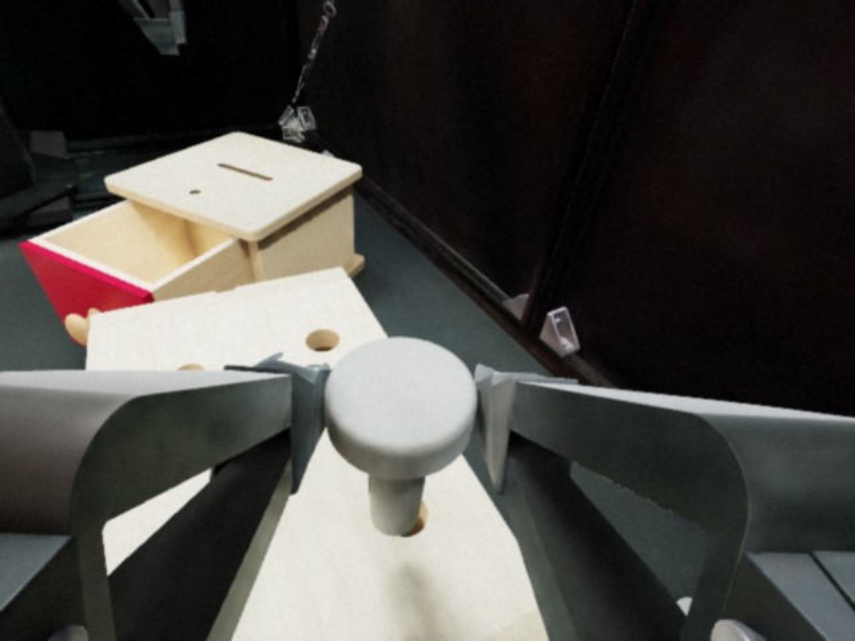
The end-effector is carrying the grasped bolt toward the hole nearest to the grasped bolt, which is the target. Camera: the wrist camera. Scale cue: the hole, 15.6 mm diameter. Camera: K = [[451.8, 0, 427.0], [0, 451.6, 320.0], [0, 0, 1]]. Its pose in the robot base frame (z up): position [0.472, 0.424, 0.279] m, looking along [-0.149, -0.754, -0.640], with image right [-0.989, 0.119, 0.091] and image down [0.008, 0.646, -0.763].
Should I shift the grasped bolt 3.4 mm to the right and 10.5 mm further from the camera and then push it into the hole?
Yes. It's already straight, so go ahead.

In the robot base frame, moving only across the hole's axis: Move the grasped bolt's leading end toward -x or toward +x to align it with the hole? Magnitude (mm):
-x, 5.2 mm

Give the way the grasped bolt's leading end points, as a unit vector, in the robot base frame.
[-0.01, 0.02, -1.00]

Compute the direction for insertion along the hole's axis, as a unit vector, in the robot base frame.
[0.00, 0.00, -1.00]

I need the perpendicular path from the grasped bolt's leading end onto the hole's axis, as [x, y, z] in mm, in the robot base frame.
[-5.2, -9.7, 0.0]

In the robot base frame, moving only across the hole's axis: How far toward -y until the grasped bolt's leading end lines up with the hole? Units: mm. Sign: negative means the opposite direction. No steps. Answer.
+9.7

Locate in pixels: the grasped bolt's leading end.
[394, 512]

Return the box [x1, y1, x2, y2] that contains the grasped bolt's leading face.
[370, 489, 419, 537]

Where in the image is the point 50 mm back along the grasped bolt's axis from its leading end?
[401, 400]

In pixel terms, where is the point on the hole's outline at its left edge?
[382, 511]

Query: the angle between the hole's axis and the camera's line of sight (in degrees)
26.9°

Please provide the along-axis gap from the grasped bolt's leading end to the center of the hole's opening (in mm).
21.0 mm

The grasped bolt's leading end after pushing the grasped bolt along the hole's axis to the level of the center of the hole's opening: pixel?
[391, 544]

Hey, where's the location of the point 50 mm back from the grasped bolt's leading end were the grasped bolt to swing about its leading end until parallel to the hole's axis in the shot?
[404, 403]
